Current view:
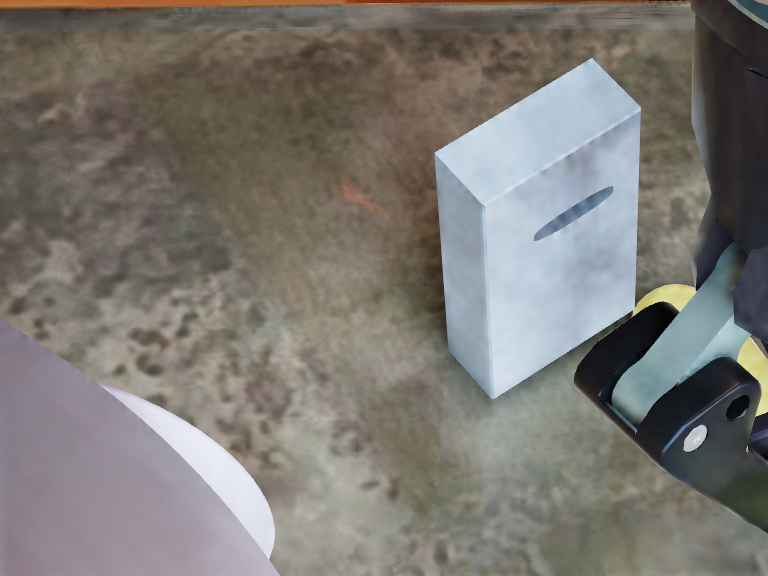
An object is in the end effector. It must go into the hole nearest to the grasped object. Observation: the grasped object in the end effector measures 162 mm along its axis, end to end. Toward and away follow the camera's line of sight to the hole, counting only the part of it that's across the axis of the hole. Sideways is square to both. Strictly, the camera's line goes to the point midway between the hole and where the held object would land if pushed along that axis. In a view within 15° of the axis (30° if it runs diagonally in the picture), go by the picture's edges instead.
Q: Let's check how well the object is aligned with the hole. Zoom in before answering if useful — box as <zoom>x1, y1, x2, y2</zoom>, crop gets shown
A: <zoom>398, 130, 768, 500</zoom>
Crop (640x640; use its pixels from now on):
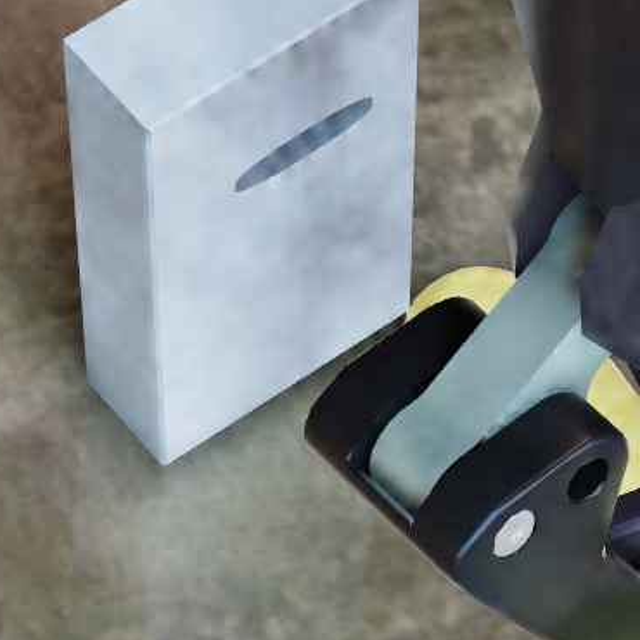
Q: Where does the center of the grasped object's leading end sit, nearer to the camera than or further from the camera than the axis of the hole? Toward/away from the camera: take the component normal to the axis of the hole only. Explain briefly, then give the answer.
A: Leading end at (435, 283), hole at (304, 144)
Gap along the axis ≈ 26.0 mm
Pushed straight in, it lands at (314, 156)
Its miss has a component of 16.0 px further from the camera
Scale that way ≈ 3.47 px/mm
Offset = 16.0 / 3.47 = 4.6 mm
Answer: Further
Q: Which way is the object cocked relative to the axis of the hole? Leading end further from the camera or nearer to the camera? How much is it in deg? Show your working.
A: Leading end at (435, 283)
30 mm back along its center line: (576, 433)
If it were straight, that would be at (580, 436)
The difference has a component of 4.5 px nearer to the camera
At about 3.06 px/mm, that's 4.5 / 3.06 = 1.5 mm
Its rear end leans asin(1.5 / 30) = 3° that way, so its leading end points further from the camera
Answer: 3 degrees further
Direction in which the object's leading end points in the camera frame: [-0.55, -0.64, 0.53]
